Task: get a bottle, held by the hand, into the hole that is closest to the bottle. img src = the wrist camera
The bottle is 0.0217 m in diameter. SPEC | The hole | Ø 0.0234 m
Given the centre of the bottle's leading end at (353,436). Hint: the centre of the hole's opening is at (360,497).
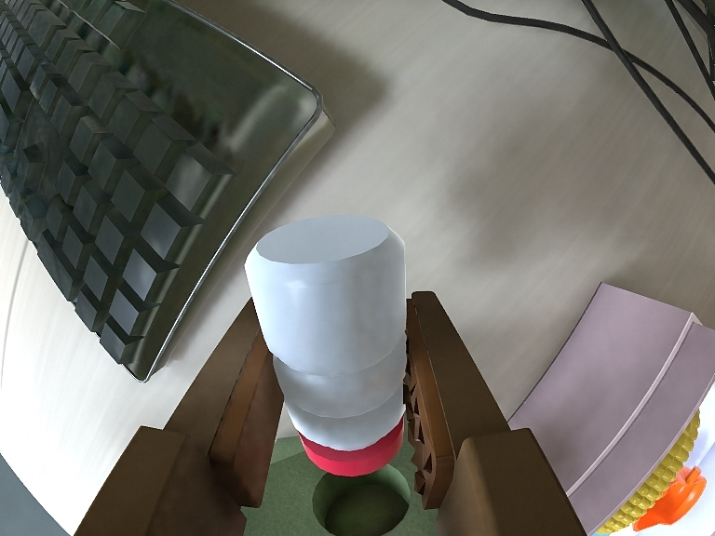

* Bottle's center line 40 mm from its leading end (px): (325,262)
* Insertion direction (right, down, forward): [0.14, 0.91, 0.39]
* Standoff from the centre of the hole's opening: 18.7 mm
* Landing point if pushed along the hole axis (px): (364,479)
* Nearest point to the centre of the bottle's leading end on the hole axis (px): (347,456)

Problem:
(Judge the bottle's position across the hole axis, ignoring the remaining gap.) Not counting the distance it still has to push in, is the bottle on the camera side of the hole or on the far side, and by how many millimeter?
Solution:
On the far side, 4.9 mm.

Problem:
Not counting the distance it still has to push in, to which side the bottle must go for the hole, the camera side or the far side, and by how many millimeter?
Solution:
To the camera side, 4.9 mm.

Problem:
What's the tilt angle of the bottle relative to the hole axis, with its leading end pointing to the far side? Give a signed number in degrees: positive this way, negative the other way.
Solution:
+3

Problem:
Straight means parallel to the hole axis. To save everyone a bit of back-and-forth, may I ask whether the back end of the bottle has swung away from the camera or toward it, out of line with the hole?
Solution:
Toward
